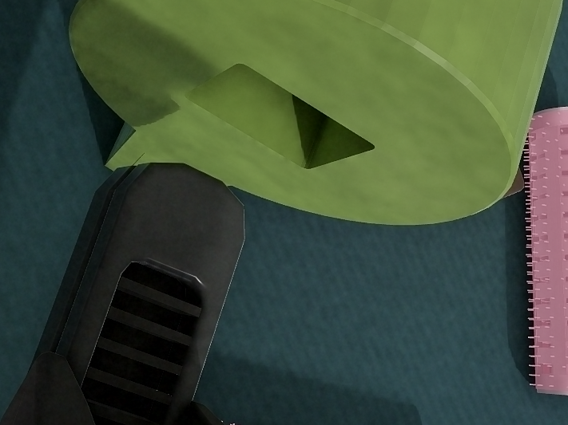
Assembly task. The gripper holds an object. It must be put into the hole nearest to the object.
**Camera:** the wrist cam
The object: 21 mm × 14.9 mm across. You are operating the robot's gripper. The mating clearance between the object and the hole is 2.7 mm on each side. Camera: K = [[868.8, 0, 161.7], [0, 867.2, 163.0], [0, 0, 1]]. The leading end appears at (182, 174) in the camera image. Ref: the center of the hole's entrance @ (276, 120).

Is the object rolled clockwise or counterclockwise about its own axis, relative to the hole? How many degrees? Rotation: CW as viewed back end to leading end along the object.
4 degrees clockwise
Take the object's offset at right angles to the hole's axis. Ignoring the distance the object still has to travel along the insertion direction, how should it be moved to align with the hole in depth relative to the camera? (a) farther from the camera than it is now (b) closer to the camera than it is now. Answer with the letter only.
b
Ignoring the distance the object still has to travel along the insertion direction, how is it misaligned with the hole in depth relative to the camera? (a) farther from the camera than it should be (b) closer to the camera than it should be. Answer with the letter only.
a
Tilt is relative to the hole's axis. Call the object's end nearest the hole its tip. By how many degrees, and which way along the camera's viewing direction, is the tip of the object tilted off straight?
7° toward the camera
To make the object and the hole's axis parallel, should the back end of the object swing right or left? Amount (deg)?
3 degrees left
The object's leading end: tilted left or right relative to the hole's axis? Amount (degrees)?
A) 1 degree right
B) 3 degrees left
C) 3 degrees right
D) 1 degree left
B
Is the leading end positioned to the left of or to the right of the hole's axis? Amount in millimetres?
10.6 mm left
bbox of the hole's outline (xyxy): [181, 61, 378, 170]
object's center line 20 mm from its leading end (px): (141, 294)
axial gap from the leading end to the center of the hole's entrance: 13.8 mm
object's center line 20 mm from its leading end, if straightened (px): (134, 289)
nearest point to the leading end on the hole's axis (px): (246, 195)
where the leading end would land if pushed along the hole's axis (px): (213, 101)
